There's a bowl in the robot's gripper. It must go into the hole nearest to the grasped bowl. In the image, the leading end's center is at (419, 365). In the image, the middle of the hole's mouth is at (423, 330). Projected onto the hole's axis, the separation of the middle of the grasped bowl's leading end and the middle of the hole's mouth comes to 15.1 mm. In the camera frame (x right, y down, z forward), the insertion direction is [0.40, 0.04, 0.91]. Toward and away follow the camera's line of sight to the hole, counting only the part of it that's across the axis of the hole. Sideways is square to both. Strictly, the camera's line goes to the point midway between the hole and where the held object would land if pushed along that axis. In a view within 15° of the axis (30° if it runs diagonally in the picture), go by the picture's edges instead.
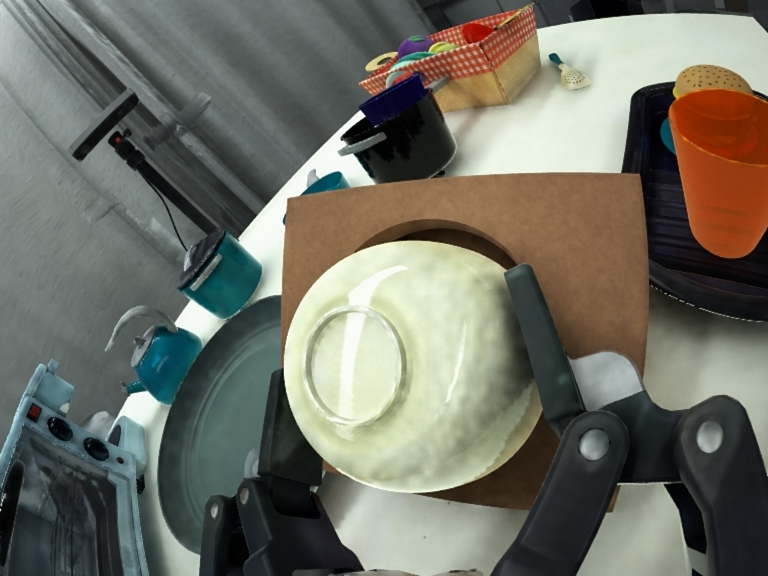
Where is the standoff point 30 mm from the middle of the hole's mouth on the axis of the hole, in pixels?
(391, 339)
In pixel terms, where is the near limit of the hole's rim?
(530, 279)
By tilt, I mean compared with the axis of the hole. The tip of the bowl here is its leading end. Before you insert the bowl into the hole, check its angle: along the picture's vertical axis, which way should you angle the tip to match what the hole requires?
Up
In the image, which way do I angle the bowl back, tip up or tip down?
Tip up
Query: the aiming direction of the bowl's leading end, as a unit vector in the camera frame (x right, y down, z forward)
[0.52, 0.20, 0.83]
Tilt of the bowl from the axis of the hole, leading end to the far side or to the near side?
near side
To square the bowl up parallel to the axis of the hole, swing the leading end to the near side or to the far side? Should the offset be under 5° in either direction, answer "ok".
ok
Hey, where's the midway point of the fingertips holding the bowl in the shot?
(392, 318)
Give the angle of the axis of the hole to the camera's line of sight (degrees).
18°
